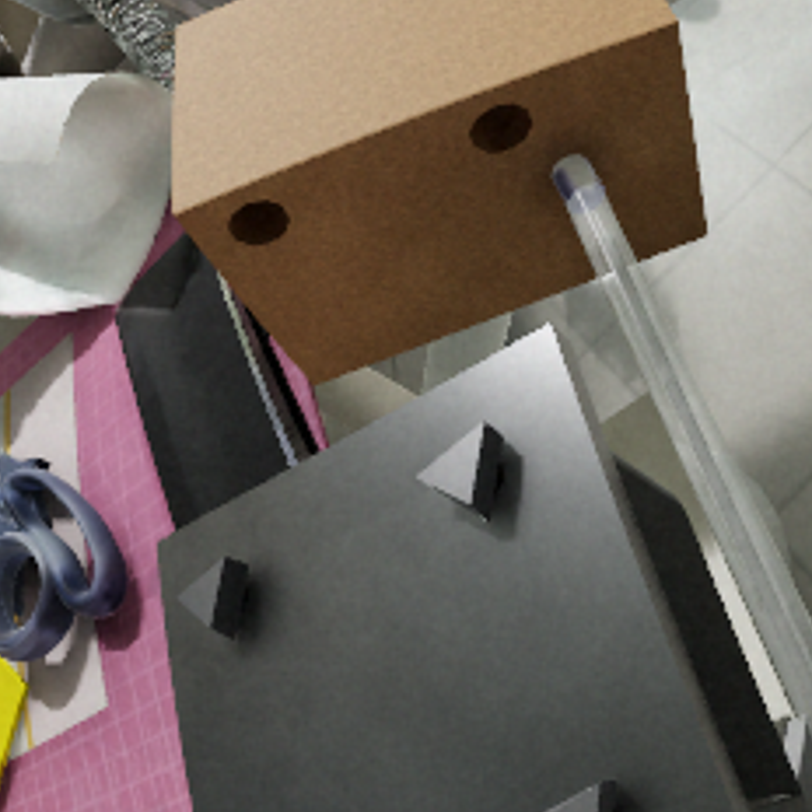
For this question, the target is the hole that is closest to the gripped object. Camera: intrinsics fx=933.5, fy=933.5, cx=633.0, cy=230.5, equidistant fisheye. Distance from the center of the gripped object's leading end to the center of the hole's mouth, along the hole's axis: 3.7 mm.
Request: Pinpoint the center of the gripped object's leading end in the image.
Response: [569, 169]
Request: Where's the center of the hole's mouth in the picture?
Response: [501, 128]
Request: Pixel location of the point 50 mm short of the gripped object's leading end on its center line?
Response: [663, 371]
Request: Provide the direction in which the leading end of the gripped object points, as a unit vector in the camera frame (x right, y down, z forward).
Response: [-0.35, -0.71, 0.61]
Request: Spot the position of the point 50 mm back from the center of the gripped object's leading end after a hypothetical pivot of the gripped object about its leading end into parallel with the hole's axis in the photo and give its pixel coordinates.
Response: [660, 374]
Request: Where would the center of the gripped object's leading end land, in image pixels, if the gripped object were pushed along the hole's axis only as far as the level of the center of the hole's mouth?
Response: [564, 156]
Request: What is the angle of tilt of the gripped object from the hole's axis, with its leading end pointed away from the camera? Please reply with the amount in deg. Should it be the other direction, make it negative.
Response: 0
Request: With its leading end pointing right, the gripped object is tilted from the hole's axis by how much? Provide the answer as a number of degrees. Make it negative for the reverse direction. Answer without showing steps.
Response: -1
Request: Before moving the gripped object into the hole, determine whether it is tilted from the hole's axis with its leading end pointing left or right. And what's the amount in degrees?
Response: left, 1 deg
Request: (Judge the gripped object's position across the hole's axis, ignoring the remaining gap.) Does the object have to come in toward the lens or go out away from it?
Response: in
